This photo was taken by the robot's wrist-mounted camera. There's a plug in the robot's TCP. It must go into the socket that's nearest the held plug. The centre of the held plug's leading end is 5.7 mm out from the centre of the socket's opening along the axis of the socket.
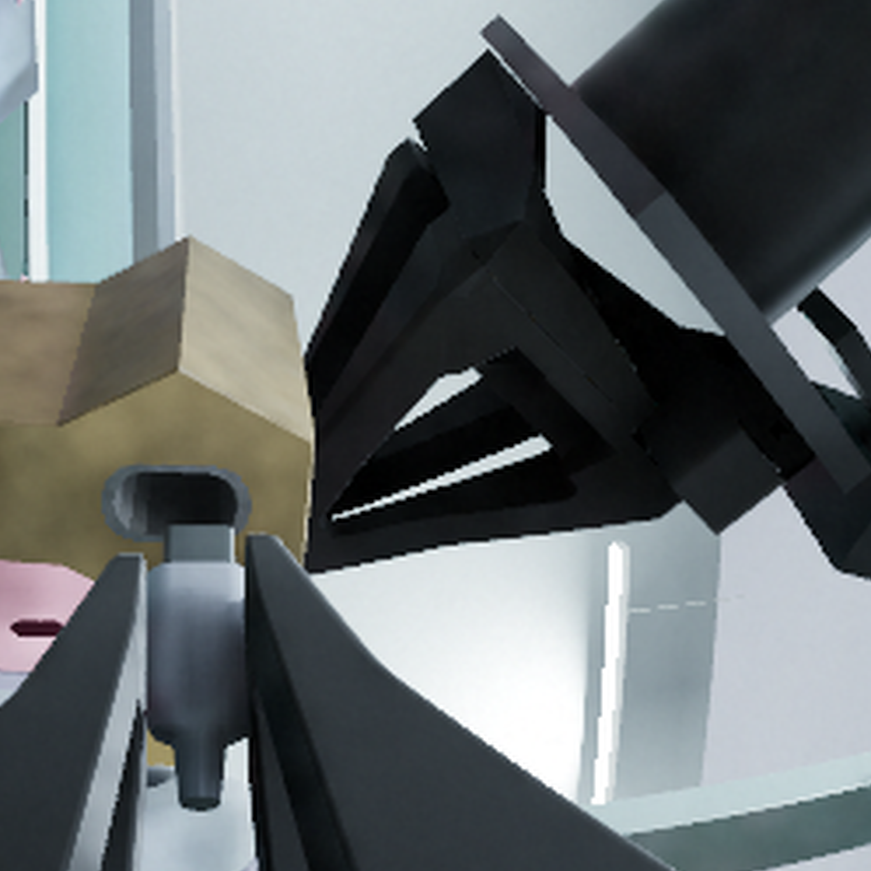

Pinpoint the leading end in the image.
(198, 531)
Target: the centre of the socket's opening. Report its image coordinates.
(176, 505)
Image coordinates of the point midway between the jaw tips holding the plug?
(194, 591)
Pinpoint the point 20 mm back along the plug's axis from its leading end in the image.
(199, 679)
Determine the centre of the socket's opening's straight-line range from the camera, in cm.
13.3 cm
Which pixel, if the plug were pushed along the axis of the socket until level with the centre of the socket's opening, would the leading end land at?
(199, 505)
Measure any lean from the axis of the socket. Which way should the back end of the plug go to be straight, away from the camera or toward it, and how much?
Toward the camera, 17 degrees.
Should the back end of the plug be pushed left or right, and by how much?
Left, 2°
